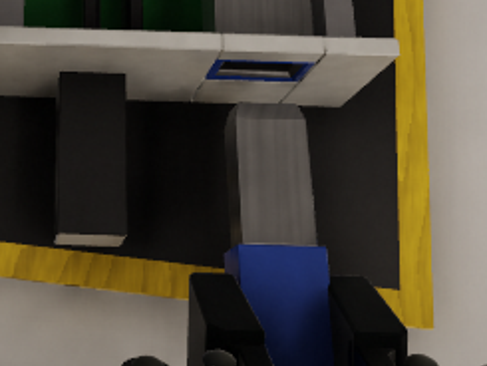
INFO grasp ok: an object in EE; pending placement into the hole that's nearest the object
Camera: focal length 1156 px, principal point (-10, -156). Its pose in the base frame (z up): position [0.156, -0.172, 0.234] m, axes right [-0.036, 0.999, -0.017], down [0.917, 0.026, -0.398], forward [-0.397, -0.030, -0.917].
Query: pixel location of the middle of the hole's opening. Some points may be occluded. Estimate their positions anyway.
(258, 71)
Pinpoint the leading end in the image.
(262, 107)
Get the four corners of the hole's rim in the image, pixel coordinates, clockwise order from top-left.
(225, 62), (304, 65), (291, 80), (215, 77)
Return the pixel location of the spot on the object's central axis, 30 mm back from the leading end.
(277, 295)
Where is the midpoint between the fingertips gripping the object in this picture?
(275, 327)
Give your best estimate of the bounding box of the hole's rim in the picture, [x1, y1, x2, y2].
[215, 62, 304, 80]
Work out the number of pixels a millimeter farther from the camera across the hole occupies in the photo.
1.4
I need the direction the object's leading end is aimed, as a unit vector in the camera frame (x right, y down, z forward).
[0.03, -0.90, 0.44]
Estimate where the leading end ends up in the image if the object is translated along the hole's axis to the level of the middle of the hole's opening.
(260, 65)
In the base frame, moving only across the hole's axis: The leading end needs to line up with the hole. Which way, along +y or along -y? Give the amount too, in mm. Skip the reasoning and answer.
+y, 0.6 mm
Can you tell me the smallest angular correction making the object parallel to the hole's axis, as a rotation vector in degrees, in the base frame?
[0, 1, -1]
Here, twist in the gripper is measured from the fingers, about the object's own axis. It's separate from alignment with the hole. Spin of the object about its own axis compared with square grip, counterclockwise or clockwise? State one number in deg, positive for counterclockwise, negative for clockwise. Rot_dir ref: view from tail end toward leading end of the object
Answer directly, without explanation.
-0.6
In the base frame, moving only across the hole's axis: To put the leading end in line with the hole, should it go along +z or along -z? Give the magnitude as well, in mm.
-z, 4.2 mm
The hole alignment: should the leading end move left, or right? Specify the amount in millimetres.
left, 0.3 mm
